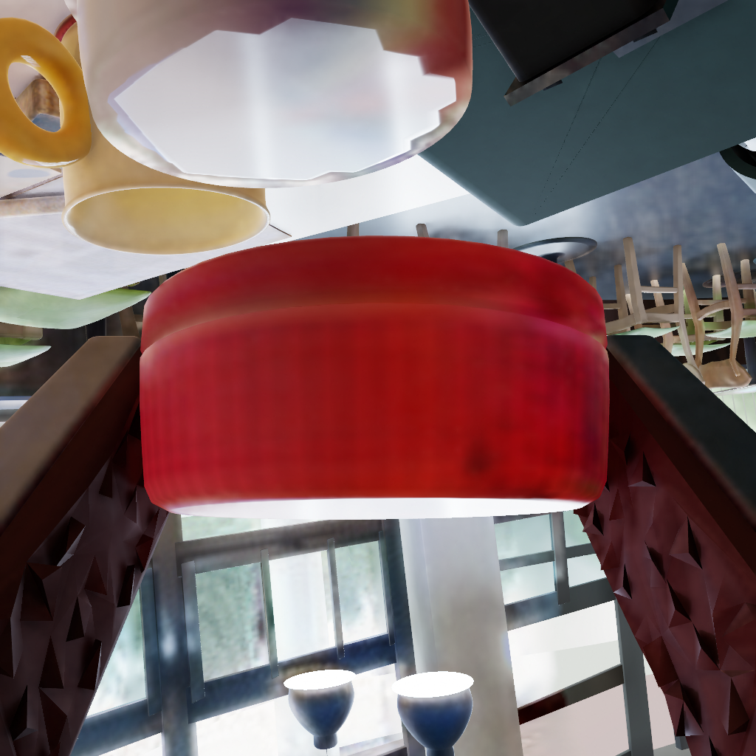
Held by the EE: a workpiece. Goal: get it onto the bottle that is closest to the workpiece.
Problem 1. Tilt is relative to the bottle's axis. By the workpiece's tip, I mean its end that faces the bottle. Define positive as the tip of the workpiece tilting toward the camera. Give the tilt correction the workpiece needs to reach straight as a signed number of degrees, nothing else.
6

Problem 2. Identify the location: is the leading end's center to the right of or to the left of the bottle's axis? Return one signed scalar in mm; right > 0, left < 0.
6.1

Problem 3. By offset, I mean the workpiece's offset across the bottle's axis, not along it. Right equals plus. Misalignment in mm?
6.1 mm

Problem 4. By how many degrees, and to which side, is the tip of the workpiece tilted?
6° to the right

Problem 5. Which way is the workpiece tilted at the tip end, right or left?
Right

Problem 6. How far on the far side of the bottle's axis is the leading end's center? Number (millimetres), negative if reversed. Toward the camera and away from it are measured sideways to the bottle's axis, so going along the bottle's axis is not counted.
0.2

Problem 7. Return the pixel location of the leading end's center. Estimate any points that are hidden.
[374, 324]

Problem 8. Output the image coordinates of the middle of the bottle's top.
[287, 116]

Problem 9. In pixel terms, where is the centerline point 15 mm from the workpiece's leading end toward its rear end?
[375, 486]

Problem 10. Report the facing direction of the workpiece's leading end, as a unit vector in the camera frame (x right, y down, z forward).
[-0.01, -0.97, 0.23]

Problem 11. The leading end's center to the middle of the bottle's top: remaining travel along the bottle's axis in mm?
21.0 mm

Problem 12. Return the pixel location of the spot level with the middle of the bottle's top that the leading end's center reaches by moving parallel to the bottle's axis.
[350, 112]

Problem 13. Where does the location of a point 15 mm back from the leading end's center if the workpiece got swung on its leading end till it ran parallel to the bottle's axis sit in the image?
[391, 485]
